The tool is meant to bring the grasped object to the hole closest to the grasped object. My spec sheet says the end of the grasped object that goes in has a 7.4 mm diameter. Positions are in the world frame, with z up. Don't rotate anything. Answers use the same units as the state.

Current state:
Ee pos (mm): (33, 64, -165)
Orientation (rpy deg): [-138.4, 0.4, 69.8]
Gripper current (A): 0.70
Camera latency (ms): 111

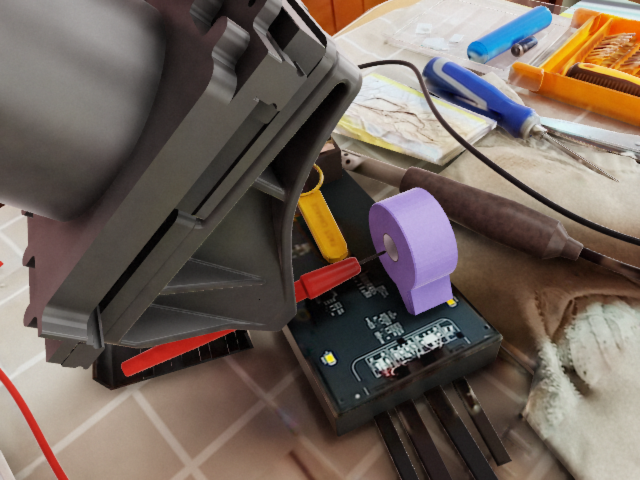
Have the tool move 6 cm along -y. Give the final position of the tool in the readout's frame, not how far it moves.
(33, 4, -165)
